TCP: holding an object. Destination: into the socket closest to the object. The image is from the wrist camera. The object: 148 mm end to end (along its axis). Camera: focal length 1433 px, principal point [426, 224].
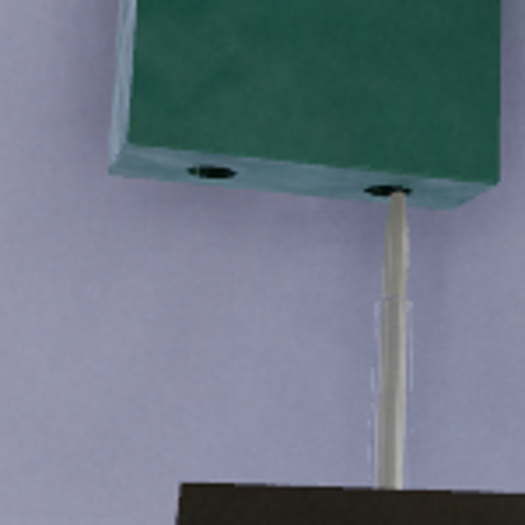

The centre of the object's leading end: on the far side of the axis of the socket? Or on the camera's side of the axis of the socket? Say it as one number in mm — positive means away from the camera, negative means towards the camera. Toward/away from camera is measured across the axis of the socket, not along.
-2

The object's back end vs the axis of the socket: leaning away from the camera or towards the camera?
Towards

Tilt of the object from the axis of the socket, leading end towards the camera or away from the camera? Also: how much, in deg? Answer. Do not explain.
Away, 13°

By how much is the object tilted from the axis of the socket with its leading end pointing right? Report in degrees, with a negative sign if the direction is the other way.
0

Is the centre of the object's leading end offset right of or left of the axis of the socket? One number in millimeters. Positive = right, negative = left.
1

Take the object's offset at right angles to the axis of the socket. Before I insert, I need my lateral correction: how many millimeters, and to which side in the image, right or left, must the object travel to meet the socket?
1 mm, left

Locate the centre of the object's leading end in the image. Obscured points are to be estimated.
[397, 194]

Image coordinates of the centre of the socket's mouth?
[388, 191]

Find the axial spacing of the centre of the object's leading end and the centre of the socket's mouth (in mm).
1 mm

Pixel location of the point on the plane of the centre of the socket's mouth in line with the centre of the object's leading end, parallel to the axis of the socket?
[398, 188]

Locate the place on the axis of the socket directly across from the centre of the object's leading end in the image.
[388, 198]
